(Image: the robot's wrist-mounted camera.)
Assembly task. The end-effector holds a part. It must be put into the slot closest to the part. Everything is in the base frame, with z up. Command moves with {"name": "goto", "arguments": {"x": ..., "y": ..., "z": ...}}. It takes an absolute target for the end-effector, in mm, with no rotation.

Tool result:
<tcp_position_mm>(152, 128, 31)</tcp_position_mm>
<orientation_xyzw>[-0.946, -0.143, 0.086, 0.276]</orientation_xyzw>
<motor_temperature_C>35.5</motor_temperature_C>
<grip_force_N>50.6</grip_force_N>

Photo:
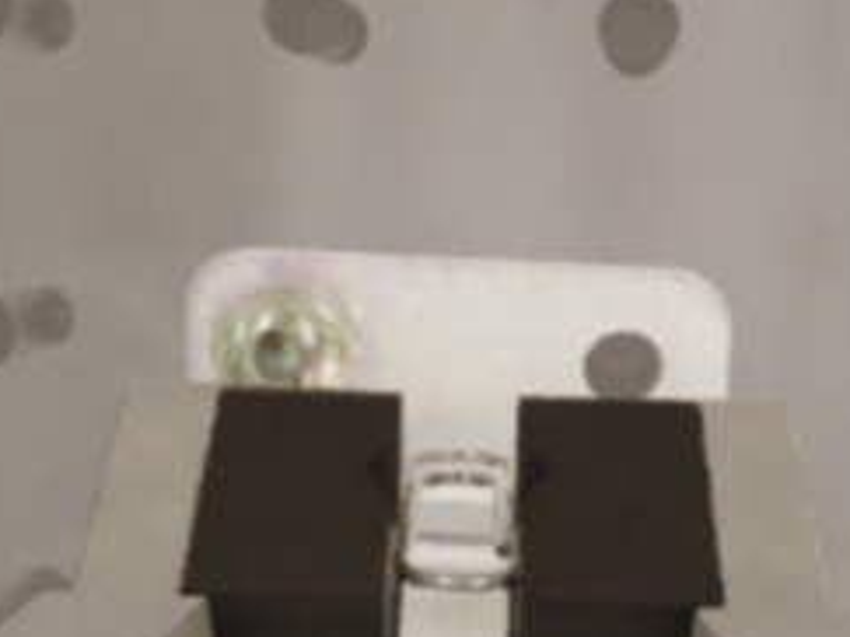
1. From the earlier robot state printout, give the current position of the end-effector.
(152, 128, 31)
